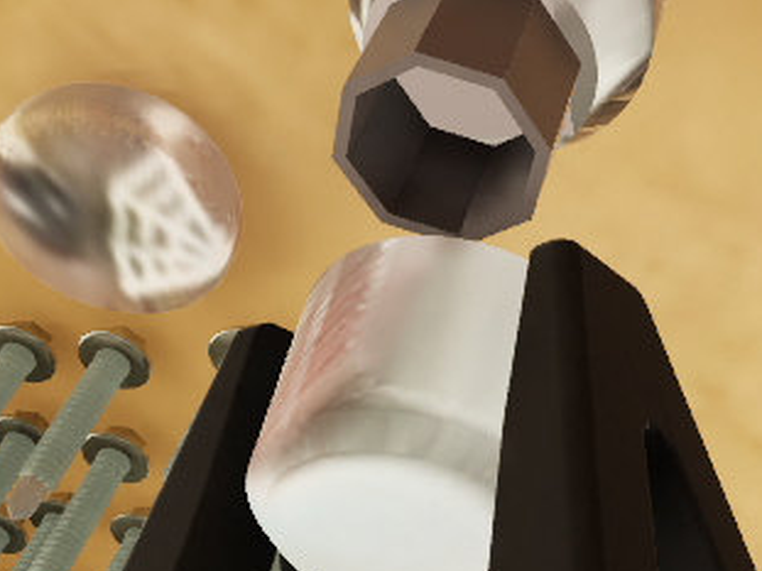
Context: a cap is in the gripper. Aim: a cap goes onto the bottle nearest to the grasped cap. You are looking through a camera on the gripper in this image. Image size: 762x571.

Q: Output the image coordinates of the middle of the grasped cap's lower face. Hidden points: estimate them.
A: [457, 348]
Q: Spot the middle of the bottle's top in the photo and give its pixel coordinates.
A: [439, 154]
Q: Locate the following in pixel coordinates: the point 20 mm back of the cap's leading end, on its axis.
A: [404, 537]
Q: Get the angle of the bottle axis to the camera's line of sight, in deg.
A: 37 degrees
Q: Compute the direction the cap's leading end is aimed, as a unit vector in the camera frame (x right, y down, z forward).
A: [0.16, -0.72, 0.68]
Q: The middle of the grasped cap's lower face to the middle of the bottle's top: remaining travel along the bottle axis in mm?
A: 20 mm
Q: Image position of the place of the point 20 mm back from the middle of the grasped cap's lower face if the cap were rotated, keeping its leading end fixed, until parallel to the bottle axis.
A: [395, 520]
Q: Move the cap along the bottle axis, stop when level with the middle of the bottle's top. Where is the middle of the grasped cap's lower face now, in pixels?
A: [505, 217]
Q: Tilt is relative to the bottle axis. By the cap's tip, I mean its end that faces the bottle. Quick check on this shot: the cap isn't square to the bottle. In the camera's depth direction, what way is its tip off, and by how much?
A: Toward the camera, 5°
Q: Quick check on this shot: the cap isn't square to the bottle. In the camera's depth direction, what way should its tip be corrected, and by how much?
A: Away from the camera, 5°
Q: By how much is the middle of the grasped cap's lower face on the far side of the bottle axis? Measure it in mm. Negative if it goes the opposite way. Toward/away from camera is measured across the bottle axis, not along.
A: +4
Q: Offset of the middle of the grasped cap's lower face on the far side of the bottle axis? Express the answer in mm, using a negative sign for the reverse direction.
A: +4
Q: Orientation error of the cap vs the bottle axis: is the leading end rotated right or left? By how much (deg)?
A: left, 3 degrees
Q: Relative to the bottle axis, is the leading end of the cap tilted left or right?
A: left
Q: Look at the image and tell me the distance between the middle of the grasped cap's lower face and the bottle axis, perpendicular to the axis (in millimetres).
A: 9 mm
